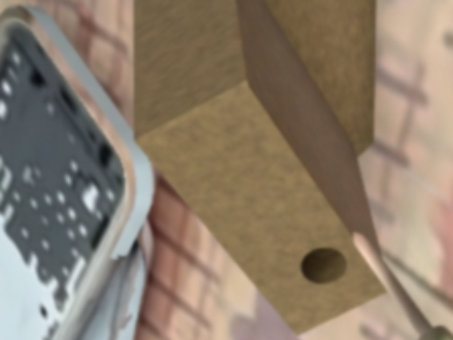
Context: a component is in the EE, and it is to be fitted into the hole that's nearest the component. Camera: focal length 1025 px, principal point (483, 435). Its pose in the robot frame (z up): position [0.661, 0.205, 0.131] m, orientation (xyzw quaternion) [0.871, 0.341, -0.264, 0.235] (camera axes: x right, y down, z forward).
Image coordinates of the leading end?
(354, 232)
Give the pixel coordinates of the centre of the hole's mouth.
(323, 266)
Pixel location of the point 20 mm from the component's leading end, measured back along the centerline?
(411, 310)
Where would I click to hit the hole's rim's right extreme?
(346, 261)
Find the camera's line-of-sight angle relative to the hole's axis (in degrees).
39°
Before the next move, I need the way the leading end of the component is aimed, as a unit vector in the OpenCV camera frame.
[-0.51, -0.72, 0.47]
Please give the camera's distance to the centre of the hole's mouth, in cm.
18.4 cm
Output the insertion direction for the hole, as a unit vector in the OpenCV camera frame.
[-0.22, -0.73, 0.64]
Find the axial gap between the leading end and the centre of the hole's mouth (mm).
2 mm
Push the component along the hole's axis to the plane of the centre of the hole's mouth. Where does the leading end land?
(353, 225)
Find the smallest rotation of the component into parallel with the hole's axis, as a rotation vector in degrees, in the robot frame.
[1, -19, -2]
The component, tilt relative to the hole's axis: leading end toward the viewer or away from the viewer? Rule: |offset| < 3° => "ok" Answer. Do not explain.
toward
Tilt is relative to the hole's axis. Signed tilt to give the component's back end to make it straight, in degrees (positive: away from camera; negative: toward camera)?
-8°
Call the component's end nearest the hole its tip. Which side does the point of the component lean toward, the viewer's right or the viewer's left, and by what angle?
The viewer's left, 18°
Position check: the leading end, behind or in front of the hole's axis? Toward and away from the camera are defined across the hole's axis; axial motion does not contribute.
in front
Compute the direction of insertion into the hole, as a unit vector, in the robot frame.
[-0.86, 0.00, -0.51]
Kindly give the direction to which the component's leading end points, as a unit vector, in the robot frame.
[-0.98, -0.05, -0.20]
